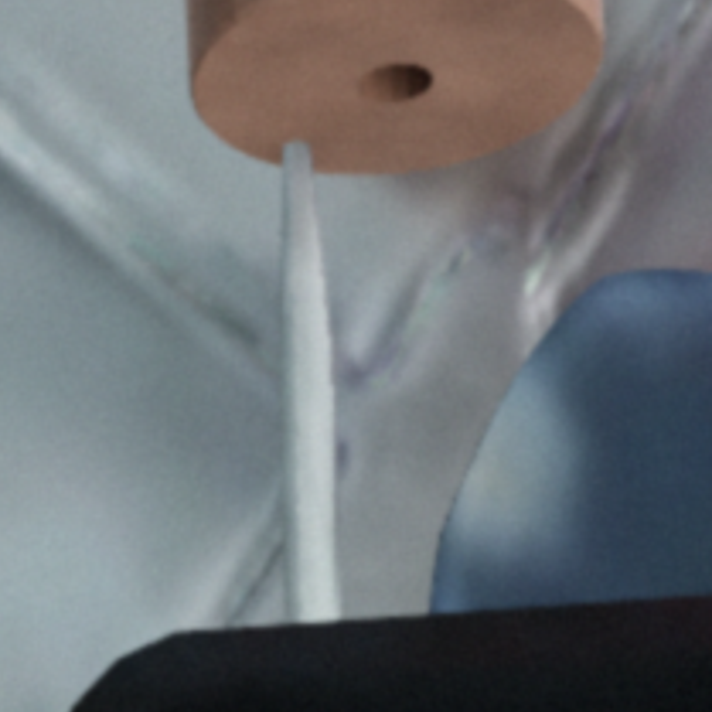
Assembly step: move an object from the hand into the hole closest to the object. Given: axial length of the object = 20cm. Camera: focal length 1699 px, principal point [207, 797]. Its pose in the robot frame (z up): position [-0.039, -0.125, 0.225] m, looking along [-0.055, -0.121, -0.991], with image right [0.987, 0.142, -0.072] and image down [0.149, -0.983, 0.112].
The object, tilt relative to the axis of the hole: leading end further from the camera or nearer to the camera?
Nearer
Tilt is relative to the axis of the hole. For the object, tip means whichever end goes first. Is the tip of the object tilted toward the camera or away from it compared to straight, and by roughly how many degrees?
Toward the camera, 4°
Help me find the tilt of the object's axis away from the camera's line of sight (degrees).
68°
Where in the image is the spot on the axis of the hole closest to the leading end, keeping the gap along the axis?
[396, 113]
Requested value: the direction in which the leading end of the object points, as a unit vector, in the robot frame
[-0.18, 0.98, -0.13]
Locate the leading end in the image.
[296, 146]
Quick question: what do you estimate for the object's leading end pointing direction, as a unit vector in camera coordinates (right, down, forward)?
[-0.03, -1.00, 0.02]
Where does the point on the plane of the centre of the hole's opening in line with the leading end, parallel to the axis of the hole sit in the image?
[295, 118]
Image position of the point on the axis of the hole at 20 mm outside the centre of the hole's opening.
[405, 277]
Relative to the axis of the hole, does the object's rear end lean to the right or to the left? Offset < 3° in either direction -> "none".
none
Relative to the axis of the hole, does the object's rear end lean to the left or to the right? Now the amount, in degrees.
Left, 1°
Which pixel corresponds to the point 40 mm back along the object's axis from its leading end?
[310, 533]
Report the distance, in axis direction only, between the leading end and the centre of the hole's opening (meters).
0.0031 m
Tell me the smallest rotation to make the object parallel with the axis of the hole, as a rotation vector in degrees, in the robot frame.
[-4, -1, 1]
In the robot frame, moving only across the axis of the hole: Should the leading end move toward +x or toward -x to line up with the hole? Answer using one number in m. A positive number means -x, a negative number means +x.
-0.0096
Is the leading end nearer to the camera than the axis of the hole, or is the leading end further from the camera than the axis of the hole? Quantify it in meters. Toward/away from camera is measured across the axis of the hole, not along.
Further, 0.0052 m
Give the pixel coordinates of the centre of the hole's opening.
[394, 83]
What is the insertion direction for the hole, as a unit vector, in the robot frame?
[-0.20, 0.96, -0.20]
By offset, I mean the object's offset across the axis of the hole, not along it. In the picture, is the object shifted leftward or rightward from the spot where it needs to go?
It's shifted leftward.
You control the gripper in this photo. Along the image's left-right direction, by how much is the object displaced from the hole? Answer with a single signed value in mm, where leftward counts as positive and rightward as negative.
+10.2 mm
